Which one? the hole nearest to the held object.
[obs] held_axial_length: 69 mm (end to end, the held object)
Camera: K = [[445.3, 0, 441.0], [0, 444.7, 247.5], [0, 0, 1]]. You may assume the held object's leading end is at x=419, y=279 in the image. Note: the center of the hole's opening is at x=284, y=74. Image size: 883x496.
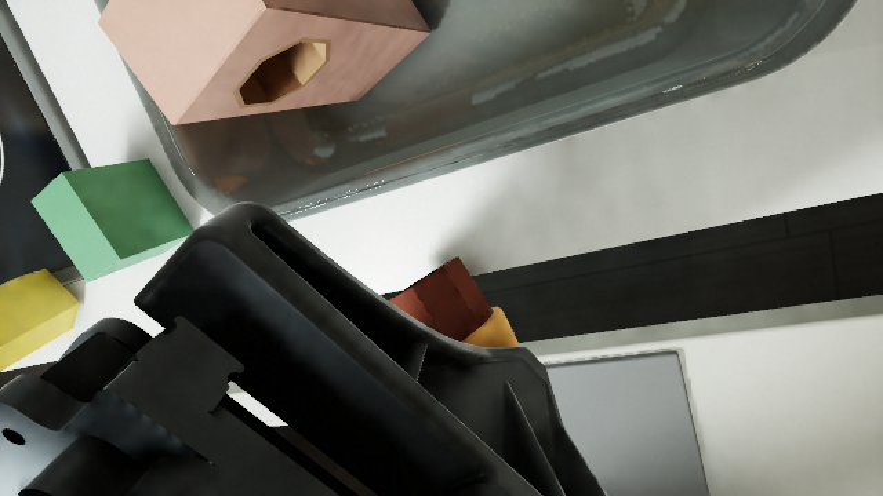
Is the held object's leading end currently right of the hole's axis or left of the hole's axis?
Left
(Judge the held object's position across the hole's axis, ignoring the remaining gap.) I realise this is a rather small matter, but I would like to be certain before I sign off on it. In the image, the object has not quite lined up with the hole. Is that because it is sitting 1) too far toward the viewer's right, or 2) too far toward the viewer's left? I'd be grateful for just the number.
2
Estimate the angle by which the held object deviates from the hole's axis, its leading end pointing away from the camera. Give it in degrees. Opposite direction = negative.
+7
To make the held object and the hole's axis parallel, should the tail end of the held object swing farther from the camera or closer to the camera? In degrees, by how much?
7° farther
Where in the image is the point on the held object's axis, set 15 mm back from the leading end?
x=443, y=315
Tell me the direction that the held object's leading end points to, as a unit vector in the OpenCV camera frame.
[-0.56, -0.83, 0.02]
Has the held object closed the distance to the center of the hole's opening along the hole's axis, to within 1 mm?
No
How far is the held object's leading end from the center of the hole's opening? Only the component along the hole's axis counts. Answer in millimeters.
81.5 mm
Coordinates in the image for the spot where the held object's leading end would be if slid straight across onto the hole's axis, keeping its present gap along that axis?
x=423, y=276
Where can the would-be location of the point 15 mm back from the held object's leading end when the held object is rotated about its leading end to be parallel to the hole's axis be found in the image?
x=443, y=313
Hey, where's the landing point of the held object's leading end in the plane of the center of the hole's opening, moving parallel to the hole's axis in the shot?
x=280, y=77
